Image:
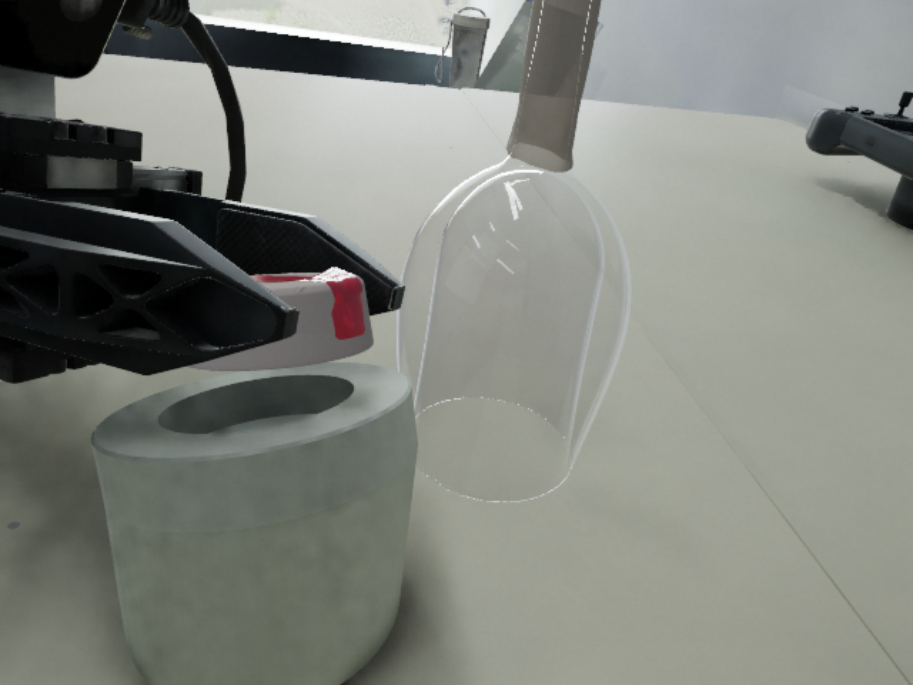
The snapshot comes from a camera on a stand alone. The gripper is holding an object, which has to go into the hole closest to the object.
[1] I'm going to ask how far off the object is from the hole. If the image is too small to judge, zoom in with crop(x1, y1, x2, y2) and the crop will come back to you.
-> crop(50, 90, 500, 540)
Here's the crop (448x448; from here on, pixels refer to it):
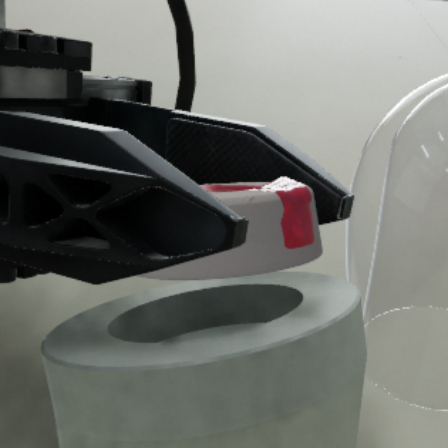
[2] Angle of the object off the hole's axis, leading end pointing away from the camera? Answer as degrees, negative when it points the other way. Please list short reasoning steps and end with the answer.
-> If it were straight, the object would be seen about 79° from end-on
It's seen about 80° from end-on
Its back end leans 80 - 79 = 1° further from the camera, so its leading end points nearer to the camera
So: -1
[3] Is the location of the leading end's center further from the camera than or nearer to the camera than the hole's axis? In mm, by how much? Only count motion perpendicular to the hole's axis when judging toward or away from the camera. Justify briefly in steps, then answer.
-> Leading end at (227, 259), hole at (208, 309)
Gap along the axis ≈ 10.8 mm
Pushed straight in, it lands at (235, 308)
Its miss has a component of 2.9 px nearer to the camera
Scale that way ≈ 1.19 px/mm
Offset = 2.9 / 1.19 = 2.4 mm
So: nearer, 2.4 mm
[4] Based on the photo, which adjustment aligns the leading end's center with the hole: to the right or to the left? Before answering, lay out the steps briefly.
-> Leading end at (227, 259), hole at (208, 309)
Gap along the axis ≈ 10.8 mm
Pushed straight in, it lands at (235, 308)
Its miss has a component of 26.8 px to the right
Scale that way ≈ 4.8 px/mm
Offset = 26.8 / 4.8 = 5.6 mm
So: left
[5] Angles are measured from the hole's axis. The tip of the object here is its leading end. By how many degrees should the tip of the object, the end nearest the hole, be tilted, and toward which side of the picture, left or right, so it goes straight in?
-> 3° to the right
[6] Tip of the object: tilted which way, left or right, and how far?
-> 3° to the left
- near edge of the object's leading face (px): (232, 278)
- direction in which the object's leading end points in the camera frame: [0.04, 0.98, 0.18]
